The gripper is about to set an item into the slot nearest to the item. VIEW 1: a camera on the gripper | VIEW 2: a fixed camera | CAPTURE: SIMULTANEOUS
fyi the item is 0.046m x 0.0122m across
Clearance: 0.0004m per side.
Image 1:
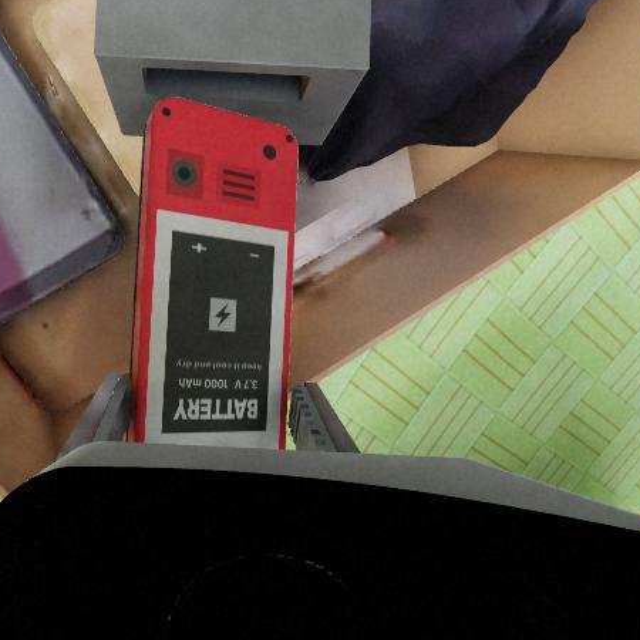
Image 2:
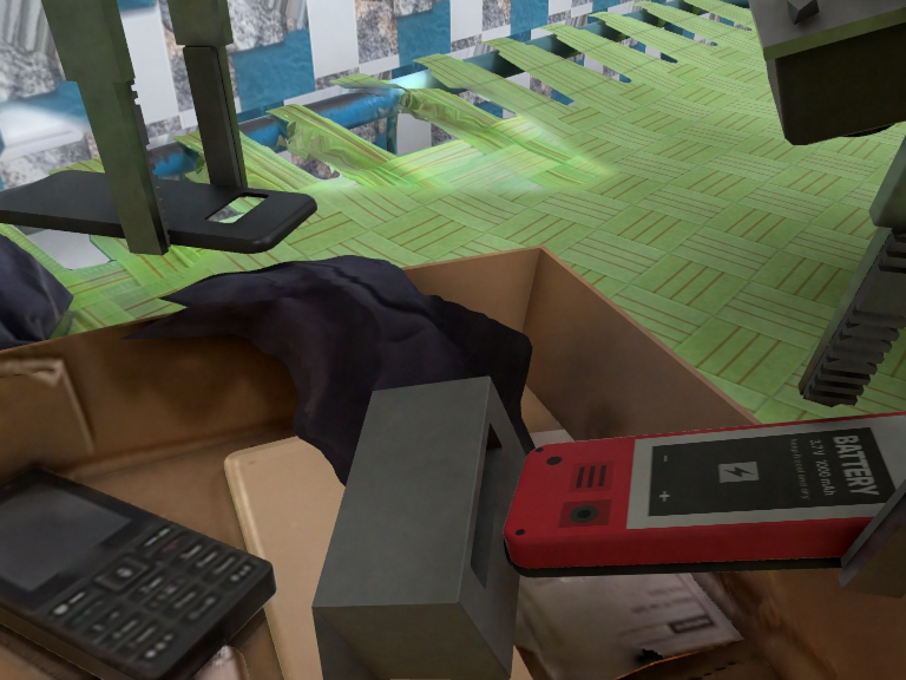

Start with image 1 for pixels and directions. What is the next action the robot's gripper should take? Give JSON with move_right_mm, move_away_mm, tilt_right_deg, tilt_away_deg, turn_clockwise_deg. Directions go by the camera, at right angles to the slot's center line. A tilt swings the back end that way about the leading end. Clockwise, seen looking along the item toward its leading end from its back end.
{"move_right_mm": -0.1, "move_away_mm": -4.2, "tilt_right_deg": 1, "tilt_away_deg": 0, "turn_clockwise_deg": -21}

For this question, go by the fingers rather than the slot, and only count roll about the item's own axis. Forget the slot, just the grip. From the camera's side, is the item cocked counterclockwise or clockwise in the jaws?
clockwise

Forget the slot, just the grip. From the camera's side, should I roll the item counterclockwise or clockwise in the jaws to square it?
counterclockwise
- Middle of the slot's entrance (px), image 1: (225, 85)
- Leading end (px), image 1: (224, 119)
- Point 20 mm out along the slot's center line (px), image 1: (222, 154)
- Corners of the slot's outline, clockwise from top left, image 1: (141, 67), (311, 76), (300, 102), (146, 94)
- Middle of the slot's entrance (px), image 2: (487, 501)
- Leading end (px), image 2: (519, 506)
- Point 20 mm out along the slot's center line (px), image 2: (558, 495)
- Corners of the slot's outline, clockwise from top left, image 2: (489, 420), (502, 447), (485, 591), (469, 565)
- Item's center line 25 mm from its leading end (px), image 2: (608, 500)
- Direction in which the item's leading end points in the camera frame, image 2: [-0.93, 0.14, 0.34]
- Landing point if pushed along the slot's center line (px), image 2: (492, 508)
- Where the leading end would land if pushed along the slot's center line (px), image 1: (225, 94)

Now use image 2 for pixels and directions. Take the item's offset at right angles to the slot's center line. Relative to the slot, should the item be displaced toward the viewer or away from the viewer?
Toward the viewer

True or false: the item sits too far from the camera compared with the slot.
True

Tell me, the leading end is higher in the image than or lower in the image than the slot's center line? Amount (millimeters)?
2.1 mm lower

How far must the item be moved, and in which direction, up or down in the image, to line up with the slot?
2.1 mm up
